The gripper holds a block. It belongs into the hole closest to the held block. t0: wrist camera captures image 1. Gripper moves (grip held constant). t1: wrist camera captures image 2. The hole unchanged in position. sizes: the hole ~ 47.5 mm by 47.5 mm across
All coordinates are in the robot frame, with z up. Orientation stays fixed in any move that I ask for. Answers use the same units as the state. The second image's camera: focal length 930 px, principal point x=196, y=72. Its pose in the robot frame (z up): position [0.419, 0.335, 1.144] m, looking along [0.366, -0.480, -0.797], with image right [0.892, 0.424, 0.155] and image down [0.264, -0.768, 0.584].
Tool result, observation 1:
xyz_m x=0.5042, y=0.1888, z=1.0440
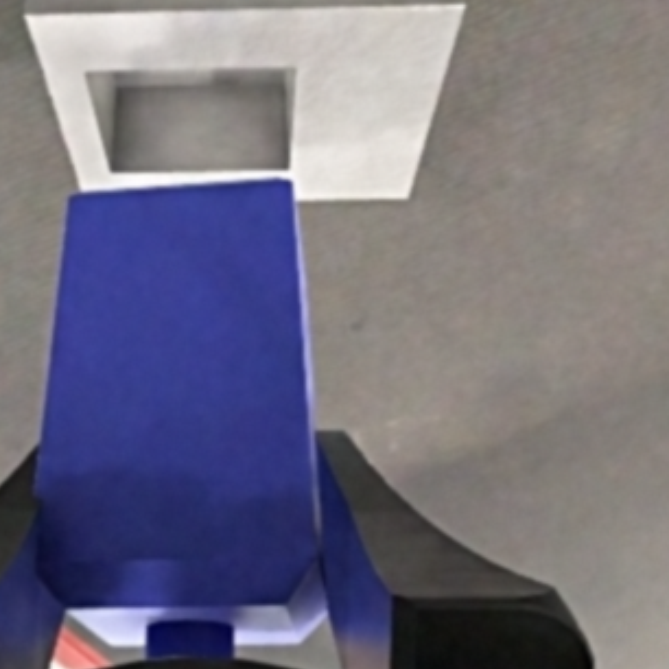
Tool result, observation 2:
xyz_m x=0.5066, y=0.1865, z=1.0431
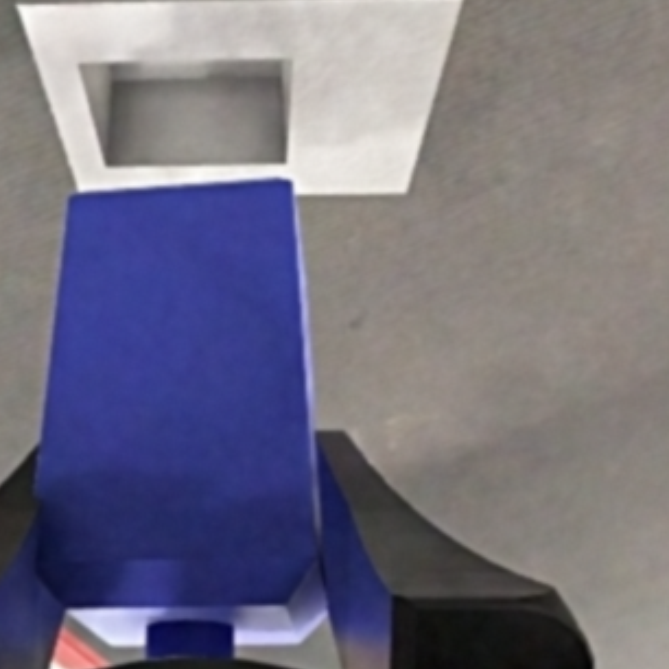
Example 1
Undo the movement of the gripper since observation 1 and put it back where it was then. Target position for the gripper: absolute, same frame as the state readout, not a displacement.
x=0.5042, y=0.1888, z=1.0440
